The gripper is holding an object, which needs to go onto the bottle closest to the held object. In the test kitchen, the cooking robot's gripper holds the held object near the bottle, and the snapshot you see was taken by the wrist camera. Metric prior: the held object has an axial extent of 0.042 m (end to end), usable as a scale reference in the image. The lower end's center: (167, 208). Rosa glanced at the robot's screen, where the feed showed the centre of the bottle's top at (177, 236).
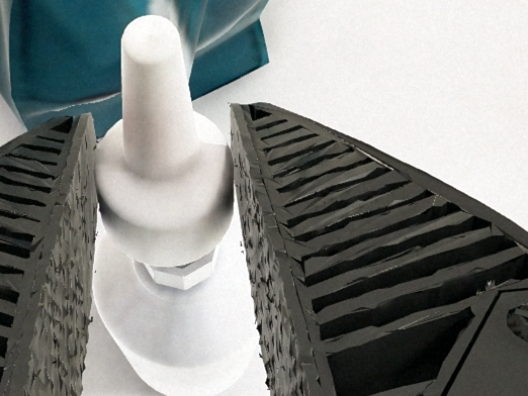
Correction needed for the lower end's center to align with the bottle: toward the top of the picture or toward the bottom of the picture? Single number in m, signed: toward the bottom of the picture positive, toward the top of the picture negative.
-0.0025
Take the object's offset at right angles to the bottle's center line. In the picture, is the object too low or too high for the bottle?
It's too low in the picture.
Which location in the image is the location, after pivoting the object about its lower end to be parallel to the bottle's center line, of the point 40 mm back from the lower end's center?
(151, 100)
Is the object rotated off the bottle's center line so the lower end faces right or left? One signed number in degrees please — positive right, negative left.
0
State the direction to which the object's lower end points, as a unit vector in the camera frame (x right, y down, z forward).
[0.09, 0.43, 0.90]
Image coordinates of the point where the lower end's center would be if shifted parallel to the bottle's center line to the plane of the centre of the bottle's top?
(173, 249)
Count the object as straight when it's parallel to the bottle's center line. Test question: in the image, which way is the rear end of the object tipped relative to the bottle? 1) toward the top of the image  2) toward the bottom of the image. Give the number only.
1
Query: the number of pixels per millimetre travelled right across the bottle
5.7
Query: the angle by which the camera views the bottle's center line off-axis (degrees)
15°
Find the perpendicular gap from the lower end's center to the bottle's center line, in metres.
0.0026 m
